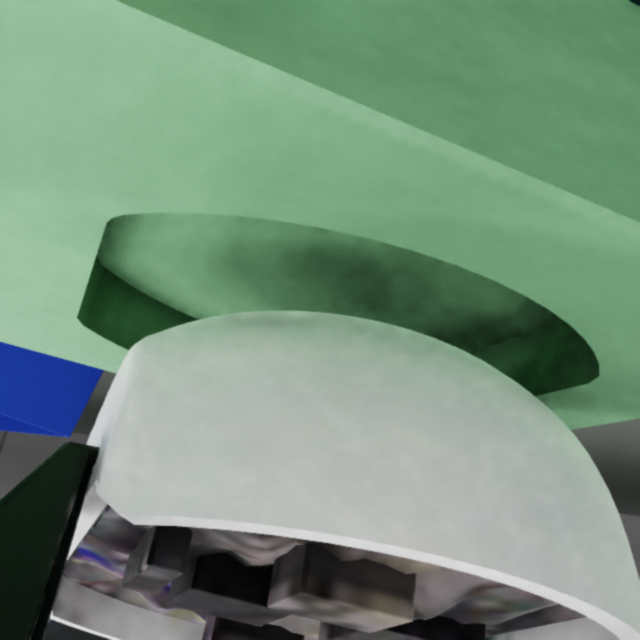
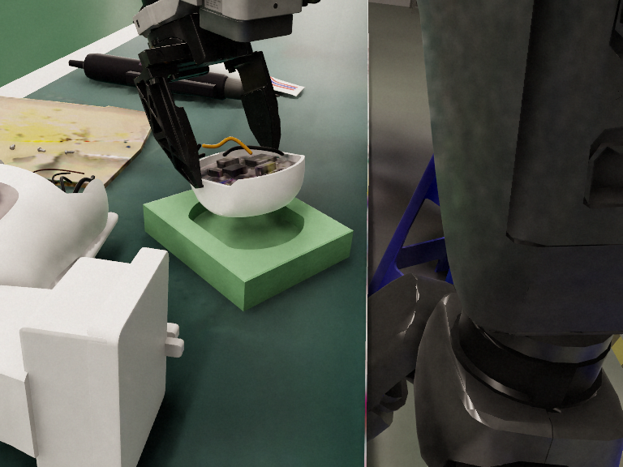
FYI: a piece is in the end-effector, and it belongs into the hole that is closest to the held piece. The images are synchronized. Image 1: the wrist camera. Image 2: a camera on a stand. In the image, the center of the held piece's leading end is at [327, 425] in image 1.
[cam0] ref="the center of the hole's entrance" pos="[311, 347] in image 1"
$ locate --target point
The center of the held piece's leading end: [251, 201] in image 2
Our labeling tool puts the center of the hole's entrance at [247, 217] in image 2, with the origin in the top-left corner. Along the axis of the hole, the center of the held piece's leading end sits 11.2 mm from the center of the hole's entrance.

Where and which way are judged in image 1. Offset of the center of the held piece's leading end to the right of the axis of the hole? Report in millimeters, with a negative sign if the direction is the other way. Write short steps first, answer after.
Leading end at [327, 425], hole at [311, 347]
Gap along the axis ≈ 11.2 mm
Pushed straight in, it lands at [341, 354]
Its miss has a component of 30.7 px to the right
Scale that way ≈ 6.6 px/mm
Offset = 30.7 / 6.6 = 4.7 mm
Final answer: 4.7
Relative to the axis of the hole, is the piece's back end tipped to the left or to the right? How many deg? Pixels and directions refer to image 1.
right, 2°
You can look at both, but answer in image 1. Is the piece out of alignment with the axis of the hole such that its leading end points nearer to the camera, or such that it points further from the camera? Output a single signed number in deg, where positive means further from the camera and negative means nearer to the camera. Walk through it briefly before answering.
If it were straight, the piece would be seen about 79° from end-on
It's seen about 65° from end-on
Its back end leans 79 - 65 = 14° nearer to the camera, so its leading end points further from the camera
Final answer: 14
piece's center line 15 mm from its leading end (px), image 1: [313, 525]
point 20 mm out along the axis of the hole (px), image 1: [284, 479]
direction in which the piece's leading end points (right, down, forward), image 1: [0.14, -0.82, 0.55]
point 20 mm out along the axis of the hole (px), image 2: [248, 192]
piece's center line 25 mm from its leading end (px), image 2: [246, 167]
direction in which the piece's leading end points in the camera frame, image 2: [0.10, 0.91, 0.40]
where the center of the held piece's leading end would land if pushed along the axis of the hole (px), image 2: [250, 214]
